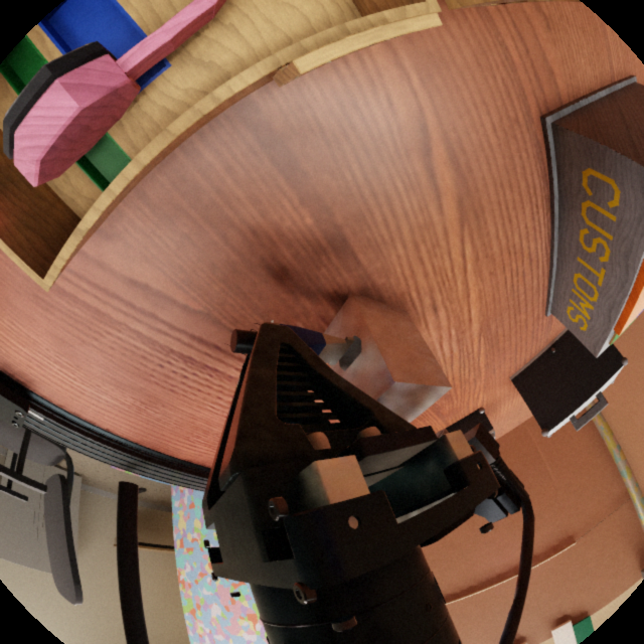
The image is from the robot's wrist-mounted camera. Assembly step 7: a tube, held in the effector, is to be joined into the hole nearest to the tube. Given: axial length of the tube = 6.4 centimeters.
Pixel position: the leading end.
(344, 351)

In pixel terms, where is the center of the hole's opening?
(349, 353)

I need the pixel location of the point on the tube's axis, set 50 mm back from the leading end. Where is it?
(261, 343)

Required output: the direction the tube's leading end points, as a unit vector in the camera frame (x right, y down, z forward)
[0.83, 0.13, 0.55]

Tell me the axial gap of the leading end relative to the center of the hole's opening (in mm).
4.3 mm

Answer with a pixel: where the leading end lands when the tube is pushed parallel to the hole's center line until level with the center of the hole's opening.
(350, 352)

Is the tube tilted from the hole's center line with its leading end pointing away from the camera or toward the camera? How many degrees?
Away, 4 degrees

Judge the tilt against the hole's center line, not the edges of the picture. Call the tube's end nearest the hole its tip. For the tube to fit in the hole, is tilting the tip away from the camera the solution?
No

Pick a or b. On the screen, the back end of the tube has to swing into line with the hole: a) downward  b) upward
b

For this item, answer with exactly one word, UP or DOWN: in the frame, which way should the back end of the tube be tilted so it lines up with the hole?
UP
